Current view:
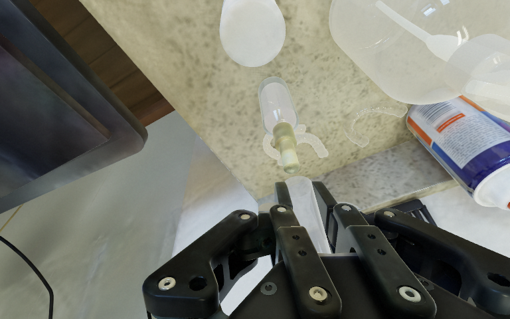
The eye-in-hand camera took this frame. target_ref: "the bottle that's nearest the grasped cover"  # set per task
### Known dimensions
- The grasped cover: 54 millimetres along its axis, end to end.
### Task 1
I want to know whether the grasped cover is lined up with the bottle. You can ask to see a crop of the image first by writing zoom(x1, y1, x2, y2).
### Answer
zoom(240, 120, 360, 240)
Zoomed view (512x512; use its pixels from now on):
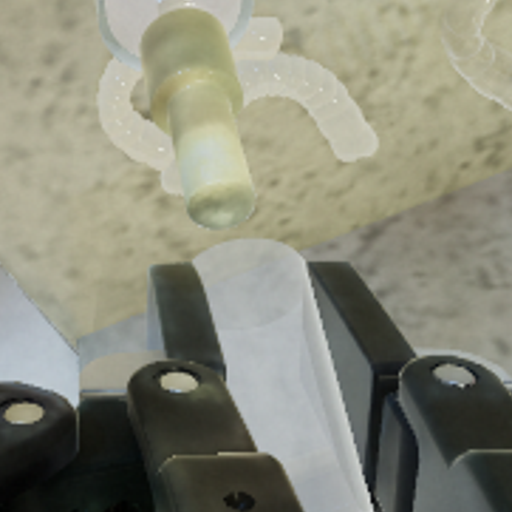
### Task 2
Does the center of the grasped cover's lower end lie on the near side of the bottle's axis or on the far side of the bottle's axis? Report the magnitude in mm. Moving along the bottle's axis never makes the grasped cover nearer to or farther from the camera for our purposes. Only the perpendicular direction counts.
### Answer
Far side, 2 mm
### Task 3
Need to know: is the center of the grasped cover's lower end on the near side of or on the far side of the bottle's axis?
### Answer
Far side
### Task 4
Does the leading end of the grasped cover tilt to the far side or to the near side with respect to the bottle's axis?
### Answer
Far side
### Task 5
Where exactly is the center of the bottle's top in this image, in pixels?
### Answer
(222, 208)
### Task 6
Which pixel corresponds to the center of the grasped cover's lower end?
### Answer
(243, 285)
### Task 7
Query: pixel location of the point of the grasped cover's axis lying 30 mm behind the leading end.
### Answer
(276, 440)
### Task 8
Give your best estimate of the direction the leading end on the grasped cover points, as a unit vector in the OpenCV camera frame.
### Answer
[-0.02, -0.63, 0.78]
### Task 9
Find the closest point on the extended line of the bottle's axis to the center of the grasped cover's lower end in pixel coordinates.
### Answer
(238, 276)
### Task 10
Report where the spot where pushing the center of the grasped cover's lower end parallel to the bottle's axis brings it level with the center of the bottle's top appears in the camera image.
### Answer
(226, 217)
